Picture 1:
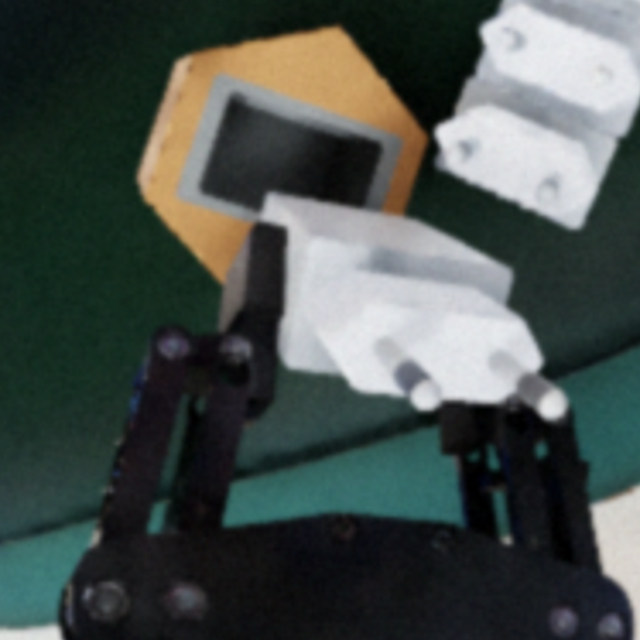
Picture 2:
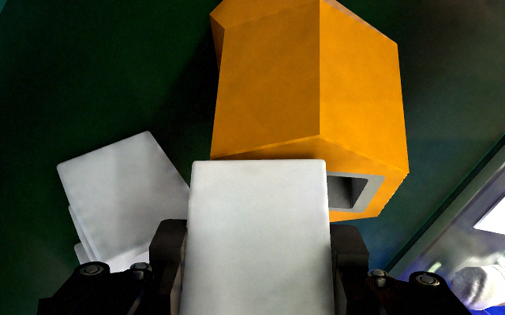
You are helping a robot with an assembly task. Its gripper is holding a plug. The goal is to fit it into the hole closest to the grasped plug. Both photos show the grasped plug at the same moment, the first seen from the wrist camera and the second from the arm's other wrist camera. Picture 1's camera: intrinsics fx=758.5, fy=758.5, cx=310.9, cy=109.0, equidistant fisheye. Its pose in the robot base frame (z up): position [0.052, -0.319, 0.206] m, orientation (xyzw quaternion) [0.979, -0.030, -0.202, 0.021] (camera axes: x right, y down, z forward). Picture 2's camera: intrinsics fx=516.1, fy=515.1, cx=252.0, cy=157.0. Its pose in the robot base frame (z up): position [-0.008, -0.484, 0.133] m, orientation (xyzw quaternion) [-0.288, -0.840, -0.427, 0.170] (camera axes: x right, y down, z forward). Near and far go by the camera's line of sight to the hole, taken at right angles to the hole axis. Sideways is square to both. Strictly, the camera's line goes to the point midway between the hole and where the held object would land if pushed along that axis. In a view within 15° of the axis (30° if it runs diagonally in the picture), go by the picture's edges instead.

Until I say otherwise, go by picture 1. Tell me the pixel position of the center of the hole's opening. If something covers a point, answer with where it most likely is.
(293, 167)
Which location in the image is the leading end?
(335, 254)
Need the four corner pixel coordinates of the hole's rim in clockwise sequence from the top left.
(231, 89), (384, 143), (352, 241), (196, 192)
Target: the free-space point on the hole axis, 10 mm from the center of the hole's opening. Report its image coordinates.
(304, 171)
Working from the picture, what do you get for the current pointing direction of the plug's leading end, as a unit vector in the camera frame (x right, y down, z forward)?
[-0.21, -0.04, 0.98]
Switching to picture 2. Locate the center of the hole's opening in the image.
(301, 190)
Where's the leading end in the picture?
(260, 178)
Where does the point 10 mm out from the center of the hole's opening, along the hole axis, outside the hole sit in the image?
(301, 218)
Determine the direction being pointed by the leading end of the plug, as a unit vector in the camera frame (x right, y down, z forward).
[0.02, -0.86, 0.52]
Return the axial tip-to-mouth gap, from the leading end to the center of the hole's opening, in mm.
4.6 mm
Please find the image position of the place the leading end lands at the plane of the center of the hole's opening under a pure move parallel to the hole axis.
(260, 164)
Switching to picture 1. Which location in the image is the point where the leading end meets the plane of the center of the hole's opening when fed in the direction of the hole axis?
(329, 250)
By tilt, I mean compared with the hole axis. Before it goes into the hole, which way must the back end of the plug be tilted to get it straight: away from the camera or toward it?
The back end must be tilted 2° away from the camera.
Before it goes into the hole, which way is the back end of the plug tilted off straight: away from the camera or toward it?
The back end is tilted 2° toward the camera.
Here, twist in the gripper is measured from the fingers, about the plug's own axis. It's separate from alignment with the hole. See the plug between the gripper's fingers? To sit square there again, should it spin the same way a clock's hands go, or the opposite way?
It should spin the same way as a clock's hands, by 4°.
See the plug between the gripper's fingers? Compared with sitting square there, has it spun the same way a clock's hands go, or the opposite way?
It has spun the opposite way to a clock's hands, by 4°.
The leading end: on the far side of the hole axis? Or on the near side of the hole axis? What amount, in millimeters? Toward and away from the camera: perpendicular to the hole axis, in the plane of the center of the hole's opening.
far side, 17.0 mm
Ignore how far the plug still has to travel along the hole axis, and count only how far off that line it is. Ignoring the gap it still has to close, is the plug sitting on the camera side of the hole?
No
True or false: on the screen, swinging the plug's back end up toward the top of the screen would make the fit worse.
False
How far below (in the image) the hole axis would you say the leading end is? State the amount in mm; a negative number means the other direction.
12.9
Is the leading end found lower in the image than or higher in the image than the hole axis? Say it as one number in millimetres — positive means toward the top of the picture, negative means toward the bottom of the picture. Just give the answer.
-12.9
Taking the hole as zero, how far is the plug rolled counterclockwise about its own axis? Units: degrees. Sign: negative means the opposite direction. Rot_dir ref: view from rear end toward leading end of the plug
7
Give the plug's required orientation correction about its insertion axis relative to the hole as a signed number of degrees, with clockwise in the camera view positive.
7°
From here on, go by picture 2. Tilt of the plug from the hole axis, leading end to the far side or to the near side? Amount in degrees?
far side, 2°
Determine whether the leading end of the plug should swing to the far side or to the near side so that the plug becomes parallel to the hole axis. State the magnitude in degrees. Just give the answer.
near side, 2°
